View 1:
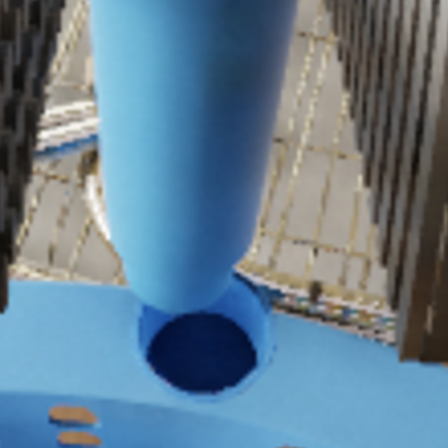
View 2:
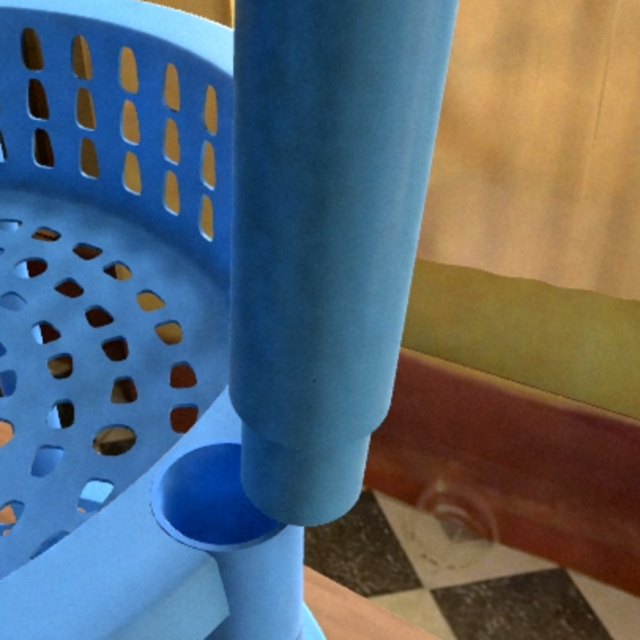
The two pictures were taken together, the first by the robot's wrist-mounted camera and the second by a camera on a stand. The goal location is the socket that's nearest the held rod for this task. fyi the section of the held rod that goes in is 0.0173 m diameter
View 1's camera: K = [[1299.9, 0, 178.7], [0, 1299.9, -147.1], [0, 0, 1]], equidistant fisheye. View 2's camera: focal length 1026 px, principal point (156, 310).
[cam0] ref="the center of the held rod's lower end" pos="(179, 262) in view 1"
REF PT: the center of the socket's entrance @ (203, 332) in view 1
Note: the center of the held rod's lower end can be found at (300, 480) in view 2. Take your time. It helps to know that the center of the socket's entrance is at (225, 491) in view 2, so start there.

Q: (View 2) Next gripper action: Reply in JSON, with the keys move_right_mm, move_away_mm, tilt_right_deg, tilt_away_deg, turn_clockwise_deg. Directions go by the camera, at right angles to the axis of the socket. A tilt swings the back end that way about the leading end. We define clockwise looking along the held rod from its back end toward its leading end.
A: {"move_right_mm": -11.0, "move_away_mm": 1.3, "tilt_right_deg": -4, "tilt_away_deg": 3, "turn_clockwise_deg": 0}
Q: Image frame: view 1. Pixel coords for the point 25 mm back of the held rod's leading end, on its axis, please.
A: (182, 199)
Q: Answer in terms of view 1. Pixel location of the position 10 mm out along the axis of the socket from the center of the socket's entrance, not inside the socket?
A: (204, 317)
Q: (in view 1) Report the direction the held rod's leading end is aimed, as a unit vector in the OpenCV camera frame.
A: [-0.02, 0.62, 0.78]
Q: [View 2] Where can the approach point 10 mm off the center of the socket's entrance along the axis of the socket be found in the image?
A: (220, 443)
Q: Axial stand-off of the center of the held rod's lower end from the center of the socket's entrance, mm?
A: 3.2 mm
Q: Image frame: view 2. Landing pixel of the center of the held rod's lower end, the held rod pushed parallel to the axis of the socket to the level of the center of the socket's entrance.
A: (300, 495)
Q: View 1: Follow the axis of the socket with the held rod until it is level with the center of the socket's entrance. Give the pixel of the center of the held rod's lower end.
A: (179, 267)
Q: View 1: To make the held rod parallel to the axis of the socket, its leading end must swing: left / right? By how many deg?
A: 1 deg right
